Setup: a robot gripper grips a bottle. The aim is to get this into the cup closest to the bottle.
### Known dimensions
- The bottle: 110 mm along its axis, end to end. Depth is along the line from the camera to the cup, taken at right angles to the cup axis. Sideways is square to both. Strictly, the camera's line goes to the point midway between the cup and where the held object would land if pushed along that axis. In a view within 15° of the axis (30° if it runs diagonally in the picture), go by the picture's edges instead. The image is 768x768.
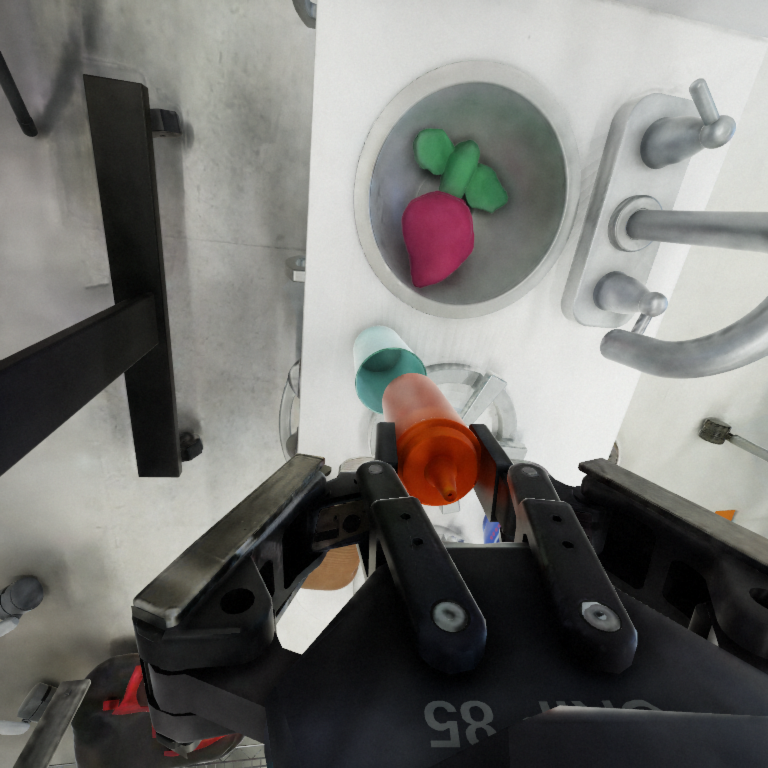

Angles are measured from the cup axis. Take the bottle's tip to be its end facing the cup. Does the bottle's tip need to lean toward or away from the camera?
It needs to lean toward the camera.
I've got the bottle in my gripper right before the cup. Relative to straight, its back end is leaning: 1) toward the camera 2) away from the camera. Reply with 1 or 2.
1
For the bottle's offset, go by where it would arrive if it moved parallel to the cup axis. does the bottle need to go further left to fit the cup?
yes
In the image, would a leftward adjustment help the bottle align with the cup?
Yes
